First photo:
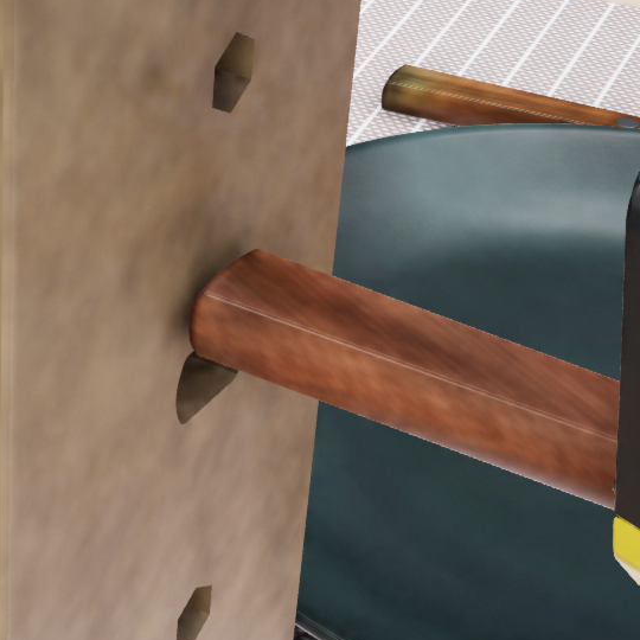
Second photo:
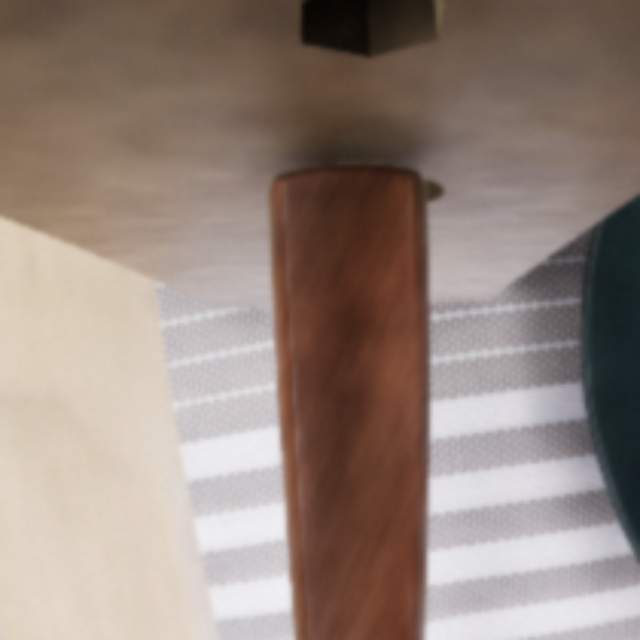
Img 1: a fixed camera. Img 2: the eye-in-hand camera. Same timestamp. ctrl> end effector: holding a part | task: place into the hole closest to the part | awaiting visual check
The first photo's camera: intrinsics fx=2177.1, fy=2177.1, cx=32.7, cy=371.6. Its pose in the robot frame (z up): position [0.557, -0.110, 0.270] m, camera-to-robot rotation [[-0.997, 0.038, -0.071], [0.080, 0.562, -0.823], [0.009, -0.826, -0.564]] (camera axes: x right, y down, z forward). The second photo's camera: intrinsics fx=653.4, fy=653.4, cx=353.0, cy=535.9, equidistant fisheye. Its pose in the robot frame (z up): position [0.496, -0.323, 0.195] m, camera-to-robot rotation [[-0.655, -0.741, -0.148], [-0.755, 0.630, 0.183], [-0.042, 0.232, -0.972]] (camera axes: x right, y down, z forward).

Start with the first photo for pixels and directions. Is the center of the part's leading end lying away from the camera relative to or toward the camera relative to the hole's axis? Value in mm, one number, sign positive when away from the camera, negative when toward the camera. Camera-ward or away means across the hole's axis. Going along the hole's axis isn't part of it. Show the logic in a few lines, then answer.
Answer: The first photo: leading end at [211, 295], hole at [212, 367]
The second photo: leading end at [346, 167], hole at [372, 193]
Let g be the gap along the axis, d the offset away from the first photo's camera, and s the offset downward in the first photo
s ≈ -8.5 mm
In the first photo it looks -3.3 mm out along the axis: 0.92 g + 0.4 d + 0.01 s = -3.3
In the second photo it looks -2.6 mm across the axis (right is positive): 0.81 d - 0.59 s = -2.6
Solving: g = 0.6 mm, d = -9.4 mm
So: -9.4
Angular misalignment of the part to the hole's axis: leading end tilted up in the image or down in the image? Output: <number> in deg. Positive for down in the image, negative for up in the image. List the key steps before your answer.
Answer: Leading end at [211, 295]
50 mm back along its center line: [591, 433]
If it were straight, that would be at [591, 432]
The difference has a component of 0.6 px down in the image
At about 8.85 px/mm, that's 0.6 / 8.85 = 0.1 mm
Its rear end leans asin(0.1 / 50) = 0° that way
So: 0
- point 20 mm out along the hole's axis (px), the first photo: [351, 420]
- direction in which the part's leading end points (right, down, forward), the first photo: [-0.82, -0.33, 0.46]
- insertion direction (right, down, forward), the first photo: [-0.82, -0.33, 0.47]
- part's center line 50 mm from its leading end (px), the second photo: [360, 625]
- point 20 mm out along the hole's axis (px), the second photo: [377, 349]
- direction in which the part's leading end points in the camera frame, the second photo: [-0.03, -0.97, -0.23]
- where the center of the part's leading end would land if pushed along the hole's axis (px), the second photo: [346, 162]
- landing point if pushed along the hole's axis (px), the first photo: [207, 294]
